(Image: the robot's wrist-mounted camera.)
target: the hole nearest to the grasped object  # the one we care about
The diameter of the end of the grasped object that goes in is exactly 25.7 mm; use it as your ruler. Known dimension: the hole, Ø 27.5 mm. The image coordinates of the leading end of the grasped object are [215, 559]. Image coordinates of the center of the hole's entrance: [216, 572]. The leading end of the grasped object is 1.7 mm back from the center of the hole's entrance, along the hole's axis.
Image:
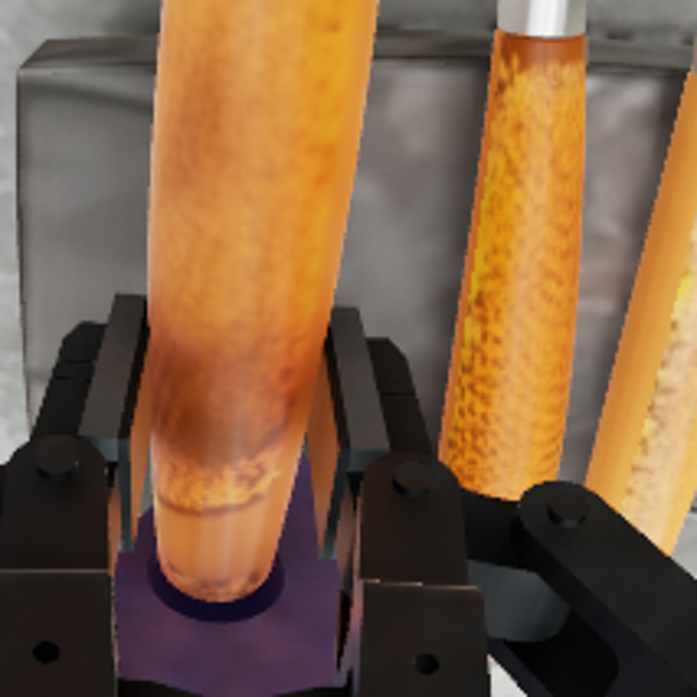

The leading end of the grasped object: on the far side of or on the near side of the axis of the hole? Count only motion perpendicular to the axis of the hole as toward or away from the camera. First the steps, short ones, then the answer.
Leading end at [215, 559], hole at [216, 572]
Gap along the axis ≈ 1.7 mm
Pushed straight in, it lands at [214, 564]
Its miss has a component of 6.9 px to the far side
Scale that way ≈ 3.5 px/mm
Offset = 6.9 / 3.5 = 2.0 mm
=> Far side

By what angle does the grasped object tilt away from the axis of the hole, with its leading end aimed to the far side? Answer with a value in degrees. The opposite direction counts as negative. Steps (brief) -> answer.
Leading end at [215, 559]
50 mm back along its center line: [230, 388]
If it were straight, that would be at [233, 360]
The difference has a component of 25.1 px to the near side
At about 3.37 px/mm, that's 25.1 / 3.37 = 7.4 mm
Its tail end leans asin(7.4 / 50) = 9° that way, so its leading end points to the far side
=> +9
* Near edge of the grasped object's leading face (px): [210, 605]
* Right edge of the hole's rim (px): [285, 577]
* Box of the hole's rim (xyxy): [146, 525, 284, 623]
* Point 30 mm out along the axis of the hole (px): [226, 463]
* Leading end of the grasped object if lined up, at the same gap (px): [216, 566]
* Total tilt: 9°
